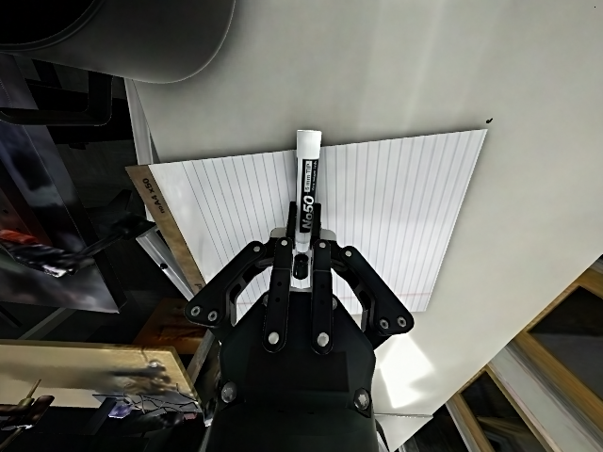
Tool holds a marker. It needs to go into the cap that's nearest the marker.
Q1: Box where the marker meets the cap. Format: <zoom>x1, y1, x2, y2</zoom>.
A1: <zoom>240, 190, 340, 290</zoom>
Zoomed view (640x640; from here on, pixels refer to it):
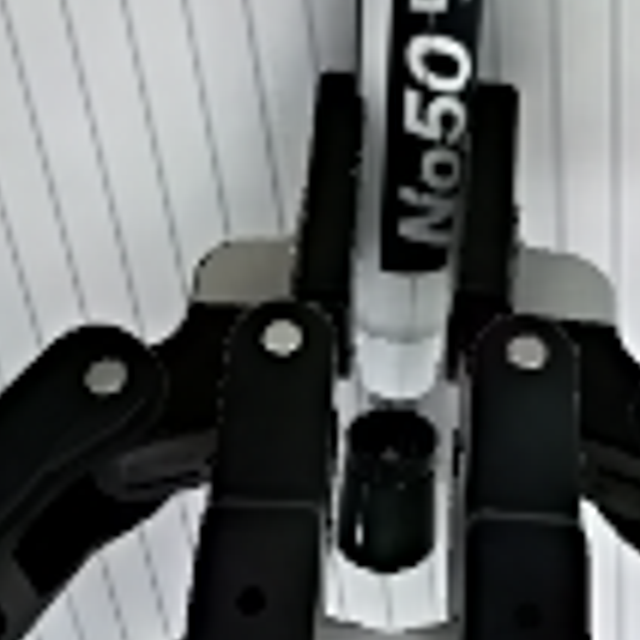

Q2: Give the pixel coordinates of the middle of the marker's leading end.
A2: [397, 375]

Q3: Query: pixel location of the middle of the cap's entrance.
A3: [392, 434]

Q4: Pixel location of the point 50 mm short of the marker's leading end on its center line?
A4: [414, 83]

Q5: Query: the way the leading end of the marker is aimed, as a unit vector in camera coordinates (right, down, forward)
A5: [-0.05, 0.86, 0.51]

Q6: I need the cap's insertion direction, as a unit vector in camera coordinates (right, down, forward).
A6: [-0.05, 0.87, 0.48]

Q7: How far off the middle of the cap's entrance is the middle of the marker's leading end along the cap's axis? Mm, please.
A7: 13 mm

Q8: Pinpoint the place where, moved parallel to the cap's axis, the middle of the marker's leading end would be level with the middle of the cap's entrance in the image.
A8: [392, 441]

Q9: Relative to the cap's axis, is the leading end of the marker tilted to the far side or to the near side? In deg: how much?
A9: far side, 2°

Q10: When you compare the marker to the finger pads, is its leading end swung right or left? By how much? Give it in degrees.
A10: right, 1°

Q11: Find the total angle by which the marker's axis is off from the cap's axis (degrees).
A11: 2°
